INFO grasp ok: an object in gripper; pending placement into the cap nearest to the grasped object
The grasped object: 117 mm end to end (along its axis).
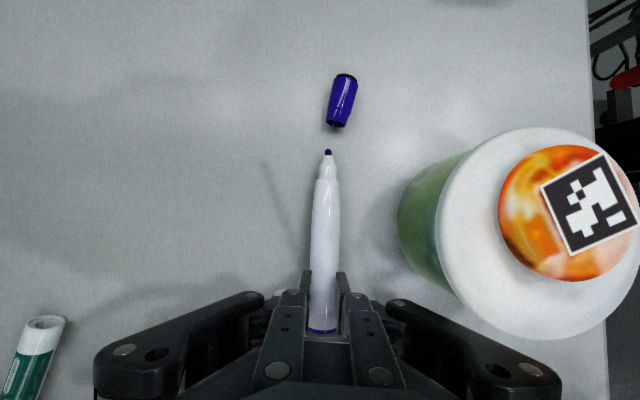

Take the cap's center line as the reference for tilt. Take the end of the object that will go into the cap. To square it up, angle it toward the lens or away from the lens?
Toward the lens
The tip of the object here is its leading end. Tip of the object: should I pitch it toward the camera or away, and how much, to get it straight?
Toward, 5°
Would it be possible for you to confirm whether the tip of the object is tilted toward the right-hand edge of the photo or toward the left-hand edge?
It is tilted toward the left-hand edge.
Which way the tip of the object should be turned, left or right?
It should be turned to the right.
